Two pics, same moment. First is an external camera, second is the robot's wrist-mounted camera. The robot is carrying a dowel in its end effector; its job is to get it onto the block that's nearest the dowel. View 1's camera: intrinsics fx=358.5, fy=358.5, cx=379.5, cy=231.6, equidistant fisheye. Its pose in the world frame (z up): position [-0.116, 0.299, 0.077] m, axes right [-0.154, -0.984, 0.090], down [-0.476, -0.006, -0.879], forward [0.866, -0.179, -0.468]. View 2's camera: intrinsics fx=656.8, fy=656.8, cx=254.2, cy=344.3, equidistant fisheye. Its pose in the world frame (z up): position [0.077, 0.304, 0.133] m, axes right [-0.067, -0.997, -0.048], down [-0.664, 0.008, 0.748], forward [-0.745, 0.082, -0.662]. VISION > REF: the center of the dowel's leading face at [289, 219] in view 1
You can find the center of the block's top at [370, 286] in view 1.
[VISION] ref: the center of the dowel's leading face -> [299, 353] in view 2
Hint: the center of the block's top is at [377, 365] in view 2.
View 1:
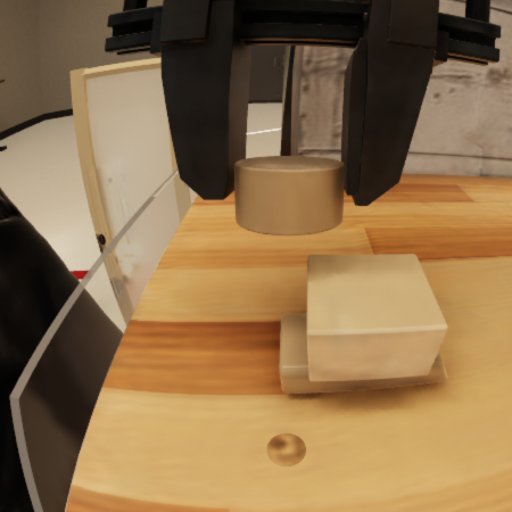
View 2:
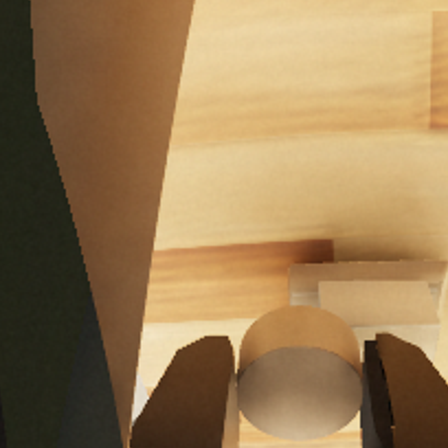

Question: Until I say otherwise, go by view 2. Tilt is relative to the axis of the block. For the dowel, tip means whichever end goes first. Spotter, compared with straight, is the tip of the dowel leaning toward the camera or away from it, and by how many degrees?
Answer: Away from the camera, 10.2°

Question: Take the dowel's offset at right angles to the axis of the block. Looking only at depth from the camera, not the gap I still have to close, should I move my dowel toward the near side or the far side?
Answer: Toward the far side.

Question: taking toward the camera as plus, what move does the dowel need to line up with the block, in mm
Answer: -16.9 mm

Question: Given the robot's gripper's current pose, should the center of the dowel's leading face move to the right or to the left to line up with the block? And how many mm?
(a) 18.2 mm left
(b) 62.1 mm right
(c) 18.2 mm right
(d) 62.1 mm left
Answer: c

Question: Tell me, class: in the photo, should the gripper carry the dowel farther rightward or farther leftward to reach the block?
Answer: It should carry it farther rightward.
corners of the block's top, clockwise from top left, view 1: [307, 252], [416, 252], [450, 327], [305, 333]
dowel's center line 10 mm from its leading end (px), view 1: [289, 179]
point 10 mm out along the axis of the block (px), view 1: [374, 249]
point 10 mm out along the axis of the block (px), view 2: [379, 397]
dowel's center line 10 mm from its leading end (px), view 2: [299, 383]
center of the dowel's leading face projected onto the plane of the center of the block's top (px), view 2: [299, 323]
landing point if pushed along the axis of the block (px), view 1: [290, 250]
